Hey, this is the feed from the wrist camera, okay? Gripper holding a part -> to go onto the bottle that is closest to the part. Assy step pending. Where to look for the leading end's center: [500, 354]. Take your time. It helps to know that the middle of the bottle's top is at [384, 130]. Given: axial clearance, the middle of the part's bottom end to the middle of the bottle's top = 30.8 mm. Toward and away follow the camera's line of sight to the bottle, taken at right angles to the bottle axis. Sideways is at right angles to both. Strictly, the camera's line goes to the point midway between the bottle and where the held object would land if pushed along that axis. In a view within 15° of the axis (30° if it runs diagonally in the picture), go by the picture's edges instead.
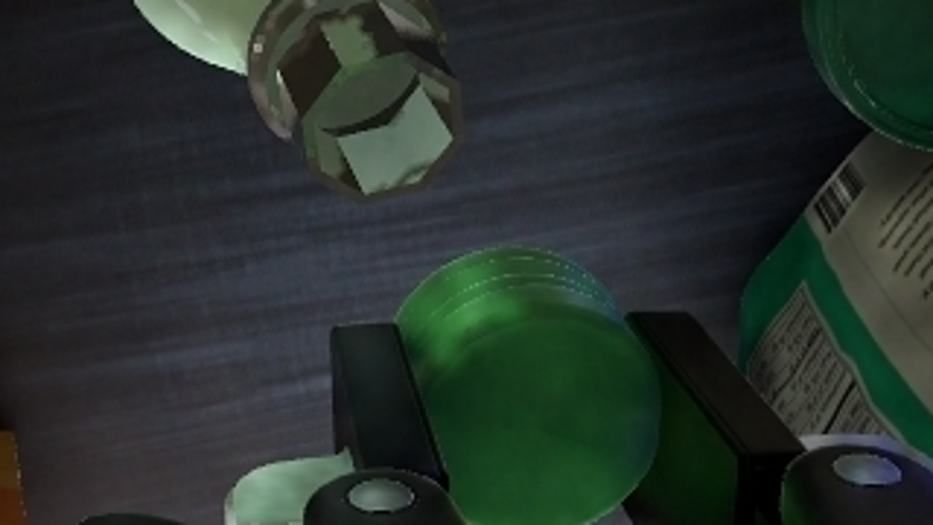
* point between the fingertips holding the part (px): [506, 397]
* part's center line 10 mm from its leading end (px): [520, 393]
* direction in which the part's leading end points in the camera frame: [-0.06, -0.35, 0.93]
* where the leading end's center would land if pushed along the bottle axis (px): [419, 207]
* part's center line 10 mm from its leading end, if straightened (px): [531, 412]
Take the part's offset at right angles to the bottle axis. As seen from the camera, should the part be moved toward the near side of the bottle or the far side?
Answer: near
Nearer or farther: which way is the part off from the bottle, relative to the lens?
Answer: Farther
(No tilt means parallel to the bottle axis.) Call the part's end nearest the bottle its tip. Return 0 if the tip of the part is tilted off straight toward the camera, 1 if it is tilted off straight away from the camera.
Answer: 1
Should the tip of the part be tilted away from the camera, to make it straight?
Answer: No
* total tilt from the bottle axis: 15°
